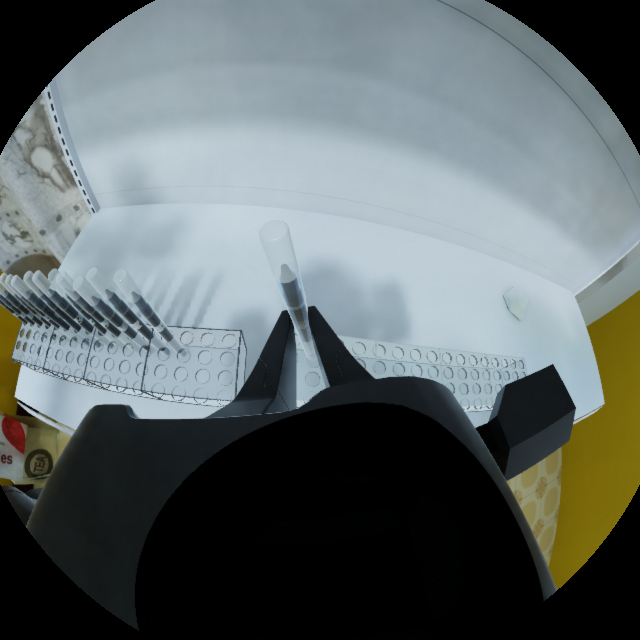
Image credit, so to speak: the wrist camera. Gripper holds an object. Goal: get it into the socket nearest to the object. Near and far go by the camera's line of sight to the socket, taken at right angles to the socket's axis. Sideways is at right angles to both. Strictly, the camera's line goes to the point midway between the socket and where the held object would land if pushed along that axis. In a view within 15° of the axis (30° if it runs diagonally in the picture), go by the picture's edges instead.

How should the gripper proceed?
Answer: Tilt the object's upper end 11° right and 7° farther from the camera, pivoting on its bottom. Move the object 3.1 mm right and 1.1 mm closer to the camera. Then guide it straight in.
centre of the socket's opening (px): (314, 360)
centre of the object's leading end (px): (312, 354)
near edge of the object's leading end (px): (310, 360)
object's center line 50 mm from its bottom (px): (304, 330)
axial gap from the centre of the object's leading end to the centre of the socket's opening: 7.8 mm
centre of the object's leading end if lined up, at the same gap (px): (315, 357)
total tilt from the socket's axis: 13°
